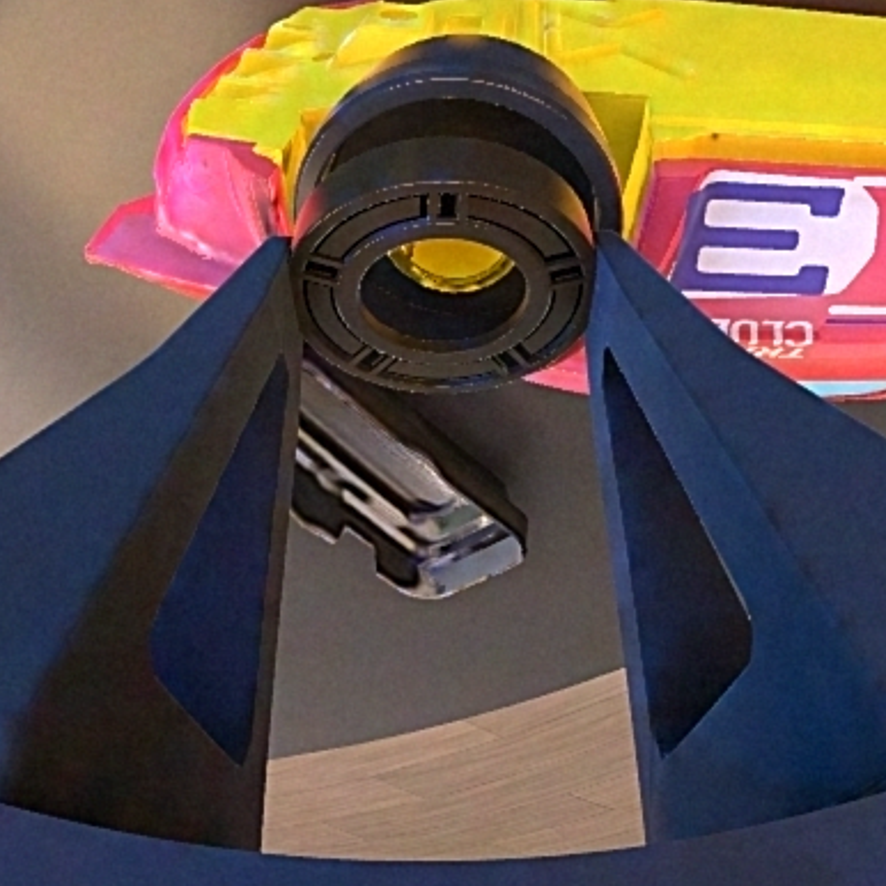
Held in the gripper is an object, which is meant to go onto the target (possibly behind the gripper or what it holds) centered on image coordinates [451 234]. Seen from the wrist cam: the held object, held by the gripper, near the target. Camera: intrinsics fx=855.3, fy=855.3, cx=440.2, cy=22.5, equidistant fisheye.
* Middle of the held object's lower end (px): (442, 253)
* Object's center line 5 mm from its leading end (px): (442, 280)
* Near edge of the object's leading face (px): (471, 136)
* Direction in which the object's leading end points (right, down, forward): [-0.01, -0.49, 0.87]
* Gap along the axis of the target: 8.4 mm
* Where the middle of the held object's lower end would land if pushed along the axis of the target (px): (449, 221)
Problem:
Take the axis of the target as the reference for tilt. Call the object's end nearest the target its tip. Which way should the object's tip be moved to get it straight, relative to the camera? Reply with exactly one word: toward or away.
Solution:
away
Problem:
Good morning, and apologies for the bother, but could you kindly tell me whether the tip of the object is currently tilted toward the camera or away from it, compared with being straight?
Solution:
Toward
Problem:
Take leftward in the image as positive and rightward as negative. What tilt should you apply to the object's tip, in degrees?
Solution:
-9°
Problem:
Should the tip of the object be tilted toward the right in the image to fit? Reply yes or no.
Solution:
yes
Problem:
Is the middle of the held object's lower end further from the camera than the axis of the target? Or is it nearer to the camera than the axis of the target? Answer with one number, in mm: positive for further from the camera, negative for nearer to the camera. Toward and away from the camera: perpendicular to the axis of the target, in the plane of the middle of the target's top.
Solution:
-1.9
